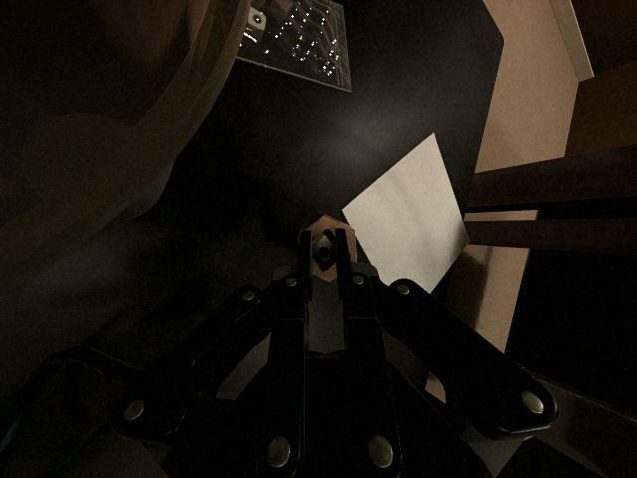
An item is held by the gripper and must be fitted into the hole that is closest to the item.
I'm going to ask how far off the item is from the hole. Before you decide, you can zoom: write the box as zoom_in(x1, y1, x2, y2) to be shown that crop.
zoom_in(270, 190, 370, 290)
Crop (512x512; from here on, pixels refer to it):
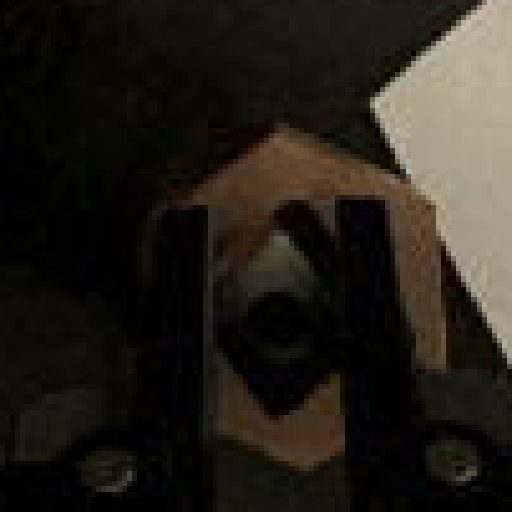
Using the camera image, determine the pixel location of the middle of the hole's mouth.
[291, 306]
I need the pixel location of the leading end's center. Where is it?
[277, 314]
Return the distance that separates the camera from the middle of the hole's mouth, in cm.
15.9 cm
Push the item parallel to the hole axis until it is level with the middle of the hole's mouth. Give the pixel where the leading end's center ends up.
[277, 309]
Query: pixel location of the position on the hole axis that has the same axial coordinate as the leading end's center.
[292, 311]
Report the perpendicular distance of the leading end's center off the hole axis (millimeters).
2.0 mm
